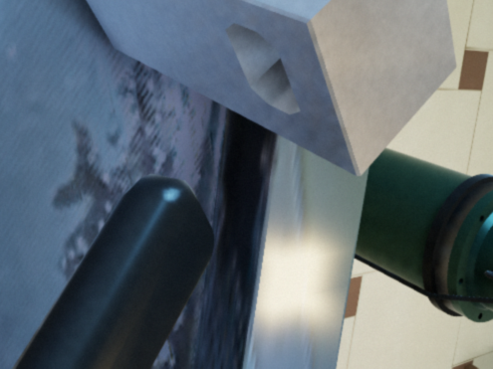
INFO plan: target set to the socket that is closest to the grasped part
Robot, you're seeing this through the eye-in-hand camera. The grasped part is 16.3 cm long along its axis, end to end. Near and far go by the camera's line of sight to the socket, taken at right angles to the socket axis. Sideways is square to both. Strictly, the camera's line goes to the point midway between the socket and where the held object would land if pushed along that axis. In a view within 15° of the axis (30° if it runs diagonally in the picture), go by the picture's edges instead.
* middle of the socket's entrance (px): (262, 70)
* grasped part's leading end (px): (185, 196)
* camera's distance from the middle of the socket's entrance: 11.3 cm
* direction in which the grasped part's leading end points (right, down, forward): [0.44, -0.69, 0.58]
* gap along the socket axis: 24.2 mm
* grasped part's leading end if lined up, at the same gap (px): (159, 171)
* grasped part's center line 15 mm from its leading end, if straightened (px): (112, 269)
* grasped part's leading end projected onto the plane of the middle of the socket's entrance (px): (287, 93)
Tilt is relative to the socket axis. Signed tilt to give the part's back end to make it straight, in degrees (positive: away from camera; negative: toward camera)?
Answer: +15°
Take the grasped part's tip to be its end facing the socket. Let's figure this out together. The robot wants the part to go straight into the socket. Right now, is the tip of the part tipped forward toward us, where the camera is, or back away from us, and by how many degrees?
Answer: Back away from us, 15 degrees.
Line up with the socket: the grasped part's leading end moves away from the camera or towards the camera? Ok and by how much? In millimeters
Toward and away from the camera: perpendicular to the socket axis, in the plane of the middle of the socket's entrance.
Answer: 0.7 mm away
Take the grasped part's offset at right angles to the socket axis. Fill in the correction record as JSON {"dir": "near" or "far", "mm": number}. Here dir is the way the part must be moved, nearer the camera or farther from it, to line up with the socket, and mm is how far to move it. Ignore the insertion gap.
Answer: {"dir": "far", "mm": 0.7}
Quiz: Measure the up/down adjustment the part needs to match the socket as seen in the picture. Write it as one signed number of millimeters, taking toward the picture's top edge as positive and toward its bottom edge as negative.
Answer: +5.5 mm
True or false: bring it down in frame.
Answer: False
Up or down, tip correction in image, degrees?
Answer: Down 12°
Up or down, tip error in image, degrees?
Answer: Up 12°
